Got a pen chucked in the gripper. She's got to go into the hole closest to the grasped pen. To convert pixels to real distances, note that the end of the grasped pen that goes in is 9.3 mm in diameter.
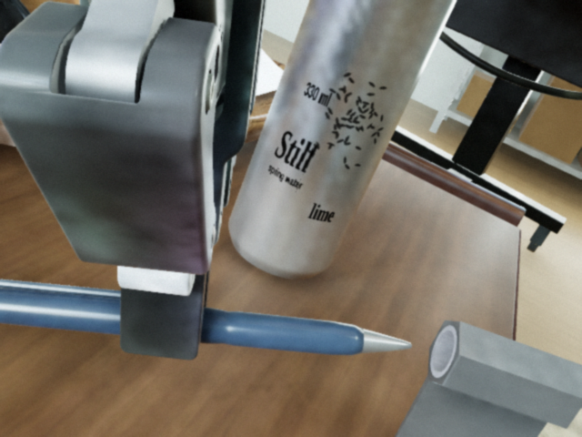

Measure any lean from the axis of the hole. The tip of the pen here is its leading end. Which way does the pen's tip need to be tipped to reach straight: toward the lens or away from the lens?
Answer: Away from the lens, by 5°.
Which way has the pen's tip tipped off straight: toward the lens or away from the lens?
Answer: Toward the lens, by 5°.
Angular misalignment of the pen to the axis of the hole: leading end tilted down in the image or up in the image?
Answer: Up
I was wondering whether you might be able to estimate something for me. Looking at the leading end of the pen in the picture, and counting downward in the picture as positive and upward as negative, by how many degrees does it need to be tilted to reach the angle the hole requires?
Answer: +14°
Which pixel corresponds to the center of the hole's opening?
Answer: (443, 351)
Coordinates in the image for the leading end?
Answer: (412, 345)
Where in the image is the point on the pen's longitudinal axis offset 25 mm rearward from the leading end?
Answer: (327, 337)
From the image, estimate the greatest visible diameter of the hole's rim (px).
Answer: 44
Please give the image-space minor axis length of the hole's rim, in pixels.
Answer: 18
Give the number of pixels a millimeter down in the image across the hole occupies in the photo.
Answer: 3.4
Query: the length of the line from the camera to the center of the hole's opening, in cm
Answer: 18.3 cm
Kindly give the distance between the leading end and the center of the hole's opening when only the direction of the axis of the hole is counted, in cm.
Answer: 0.93
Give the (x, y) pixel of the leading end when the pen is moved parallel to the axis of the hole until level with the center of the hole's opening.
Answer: (440, 356)
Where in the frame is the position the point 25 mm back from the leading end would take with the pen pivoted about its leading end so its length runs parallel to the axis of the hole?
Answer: (333, 318)
